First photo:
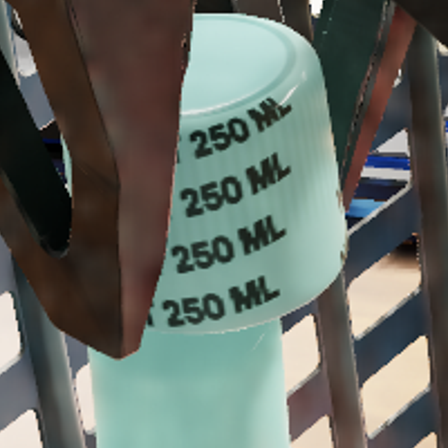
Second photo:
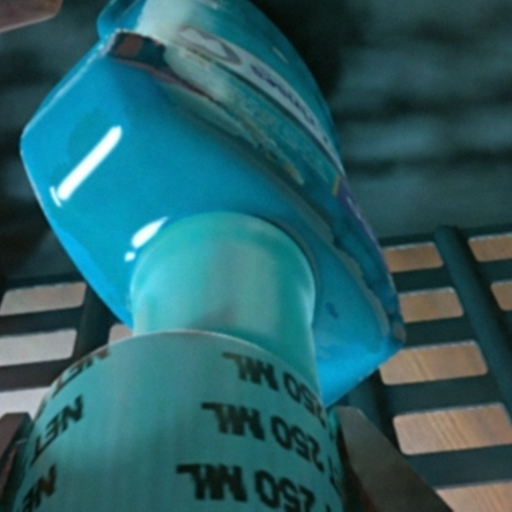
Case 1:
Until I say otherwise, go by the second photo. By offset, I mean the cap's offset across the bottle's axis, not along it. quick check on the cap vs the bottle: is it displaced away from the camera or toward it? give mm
toward the camera, 1.6 mm
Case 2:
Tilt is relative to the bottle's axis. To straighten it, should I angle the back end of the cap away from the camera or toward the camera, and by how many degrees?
Toward the camera, 4 degrees
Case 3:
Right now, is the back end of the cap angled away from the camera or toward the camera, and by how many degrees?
Away from the camera, 4 degrees
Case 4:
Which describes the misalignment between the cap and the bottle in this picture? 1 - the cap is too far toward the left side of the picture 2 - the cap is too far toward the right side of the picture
1
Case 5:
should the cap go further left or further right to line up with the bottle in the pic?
further right
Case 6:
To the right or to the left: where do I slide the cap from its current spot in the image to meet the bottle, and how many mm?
To the right, 4.6 mm
